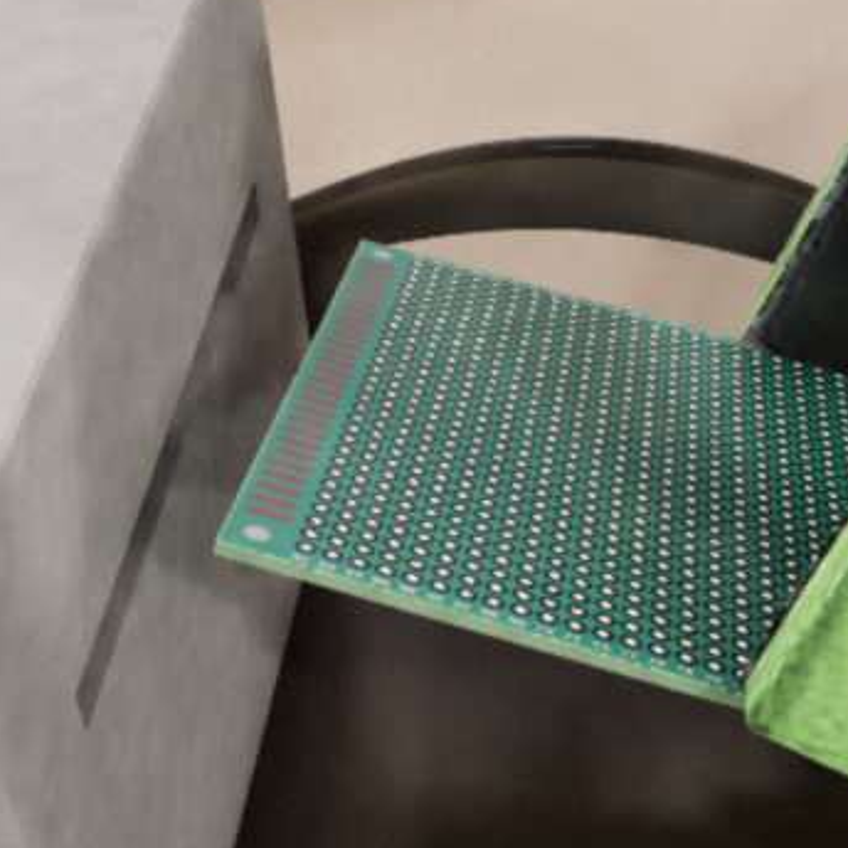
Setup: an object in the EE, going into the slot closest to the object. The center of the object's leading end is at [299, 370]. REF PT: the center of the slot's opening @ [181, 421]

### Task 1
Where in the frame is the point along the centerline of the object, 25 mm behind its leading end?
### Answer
[520, 431]
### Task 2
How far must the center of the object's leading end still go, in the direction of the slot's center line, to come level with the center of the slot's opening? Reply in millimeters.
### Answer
14.3 mm
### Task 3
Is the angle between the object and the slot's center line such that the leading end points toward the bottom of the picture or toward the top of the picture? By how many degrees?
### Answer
13 deg up
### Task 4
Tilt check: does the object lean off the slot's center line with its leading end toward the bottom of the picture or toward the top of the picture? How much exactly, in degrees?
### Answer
13 deg up
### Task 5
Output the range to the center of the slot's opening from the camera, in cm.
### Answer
21.1 cm
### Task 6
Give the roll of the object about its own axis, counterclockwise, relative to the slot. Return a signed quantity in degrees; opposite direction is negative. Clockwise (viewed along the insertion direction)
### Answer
-18
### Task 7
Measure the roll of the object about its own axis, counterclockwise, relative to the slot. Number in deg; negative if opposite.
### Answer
-18
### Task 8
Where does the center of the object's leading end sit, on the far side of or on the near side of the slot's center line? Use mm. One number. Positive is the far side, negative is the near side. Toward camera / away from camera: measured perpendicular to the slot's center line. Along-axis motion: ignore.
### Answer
-3.4
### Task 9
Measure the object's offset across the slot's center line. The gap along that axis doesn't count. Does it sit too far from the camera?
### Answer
No.
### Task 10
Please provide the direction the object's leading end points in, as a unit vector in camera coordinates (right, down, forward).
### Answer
[-0.95, -0.27, 0.14]
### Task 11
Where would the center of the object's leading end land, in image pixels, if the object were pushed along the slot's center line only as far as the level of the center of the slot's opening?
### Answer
[175, 364]
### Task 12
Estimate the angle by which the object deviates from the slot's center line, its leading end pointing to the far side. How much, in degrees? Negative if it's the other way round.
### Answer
-7
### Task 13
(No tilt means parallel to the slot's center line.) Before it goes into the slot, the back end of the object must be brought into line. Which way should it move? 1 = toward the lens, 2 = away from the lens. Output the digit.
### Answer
1
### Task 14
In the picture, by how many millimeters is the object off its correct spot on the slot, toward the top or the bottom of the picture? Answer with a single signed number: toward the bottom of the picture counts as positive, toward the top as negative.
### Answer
-6.4 mm
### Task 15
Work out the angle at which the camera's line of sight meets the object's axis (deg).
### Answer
85
